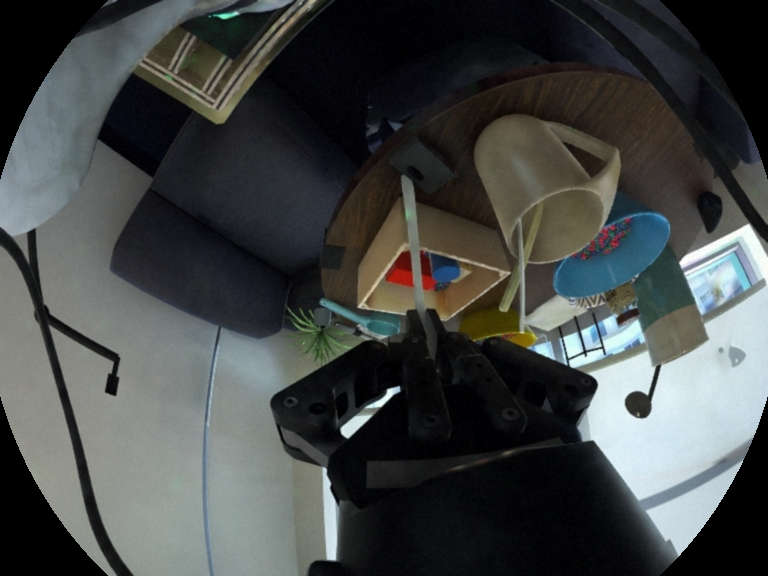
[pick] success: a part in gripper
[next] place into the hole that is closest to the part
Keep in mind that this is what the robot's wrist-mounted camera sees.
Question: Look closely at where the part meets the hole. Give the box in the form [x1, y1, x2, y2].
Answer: [360, 150, 460, 250]
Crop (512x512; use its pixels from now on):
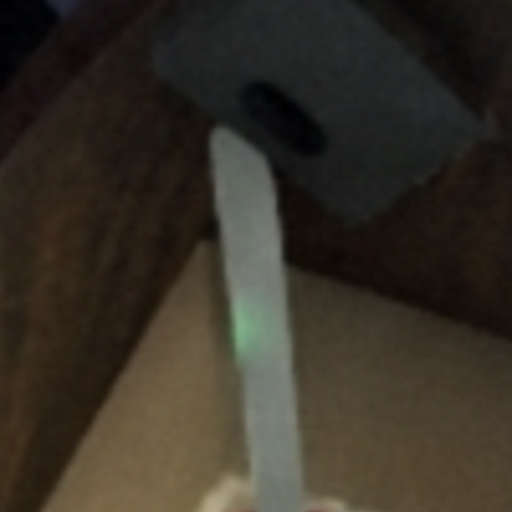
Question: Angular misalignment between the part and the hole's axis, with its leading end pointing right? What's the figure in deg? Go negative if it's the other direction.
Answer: 1
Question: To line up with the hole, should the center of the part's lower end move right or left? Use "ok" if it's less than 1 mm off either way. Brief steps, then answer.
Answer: Leading end at (240, 145), hole at (283, 119)
Gap along the axis ≈ 1.4 mm
Pushed straight in, it lands at (239, 140)
Its miss has a component of 47.1 px left
Scale that way ≈ 5.88 px/mm
Offset = 47.1 / 5.88 = 8.0 mm
=> Right
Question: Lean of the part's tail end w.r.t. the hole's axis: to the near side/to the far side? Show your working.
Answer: Leading end at (240, 145)
50 mm back along its center line: (265, 365)
If it were straight, that would be at (268, 349)
The difference has a component of 15.9 px to the far side
At about 4.71 px/mm, that's 15.9 / 4.71 = 3.4 mm
Its tail end leans asin(3.4 / 50) = 4° that way, so its leading end points to the near side
=> Far side
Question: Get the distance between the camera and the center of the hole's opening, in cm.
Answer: 24.5 cm
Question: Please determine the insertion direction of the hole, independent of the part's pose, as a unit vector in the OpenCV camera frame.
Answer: [-0.03, -0.86, 0.51]
